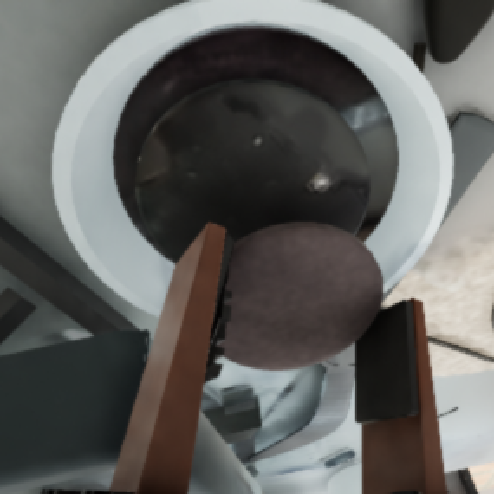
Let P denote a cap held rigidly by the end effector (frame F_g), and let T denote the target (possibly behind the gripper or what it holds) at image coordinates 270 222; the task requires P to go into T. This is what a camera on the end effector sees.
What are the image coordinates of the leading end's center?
(292, 301)

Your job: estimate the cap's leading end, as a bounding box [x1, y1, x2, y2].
[196, 220, 379, 362]

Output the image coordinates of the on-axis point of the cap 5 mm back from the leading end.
(295, 311)

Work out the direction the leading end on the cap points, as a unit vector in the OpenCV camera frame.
[-0.25, -0.67, 0.70]

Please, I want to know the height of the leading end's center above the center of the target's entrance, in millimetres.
14.3 mm

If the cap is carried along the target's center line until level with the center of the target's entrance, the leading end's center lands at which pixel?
(286, 269)

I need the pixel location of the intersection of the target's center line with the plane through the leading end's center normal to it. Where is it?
(276, 255)

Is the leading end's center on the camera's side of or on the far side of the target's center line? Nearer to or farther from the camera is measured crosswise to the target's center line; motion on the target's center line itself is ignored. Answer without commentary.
far side

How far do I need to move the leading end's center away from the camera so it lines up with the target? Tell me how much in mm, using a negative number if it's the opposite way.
-20.4

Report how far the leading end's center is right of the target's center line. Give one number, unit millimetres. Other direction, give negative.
2.4

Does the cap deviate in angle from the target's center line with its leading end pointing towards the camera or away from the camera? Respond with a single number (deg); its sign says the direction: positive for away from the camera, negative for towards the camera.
7
